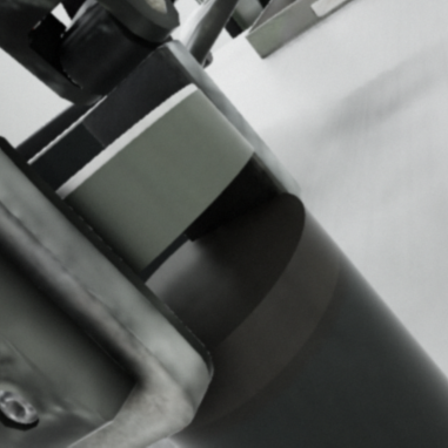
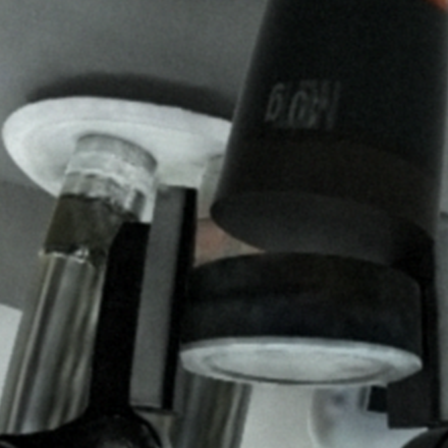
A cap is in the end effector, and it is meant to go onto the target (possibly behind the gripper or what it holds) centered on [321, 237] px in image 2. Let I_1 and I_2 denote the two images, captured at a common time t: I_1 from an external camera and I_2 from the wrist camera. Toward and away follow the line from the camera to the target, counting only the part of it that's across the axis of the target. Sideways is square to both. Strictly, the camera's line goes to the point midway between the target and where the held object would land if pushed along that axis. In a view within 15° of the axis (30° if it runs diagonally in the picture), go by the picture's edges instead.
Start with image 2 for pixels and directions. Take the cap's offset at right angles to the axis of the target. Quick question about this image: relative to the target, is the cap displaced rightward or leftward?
It's displaced leftward.
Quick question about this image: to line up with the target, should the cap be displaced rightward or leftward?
It should be displaced rightward.
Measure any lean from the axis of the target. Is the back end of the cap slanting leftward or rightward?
It slants rightward.
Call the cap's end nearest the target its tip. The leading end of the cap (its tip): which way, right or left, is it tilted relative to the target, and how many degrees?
Left, 8°
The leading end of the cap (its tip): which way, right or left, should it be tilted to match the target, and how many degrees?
Right, 8°
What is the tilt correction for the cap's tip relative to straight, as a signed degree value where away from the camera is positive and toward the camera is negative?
-6°
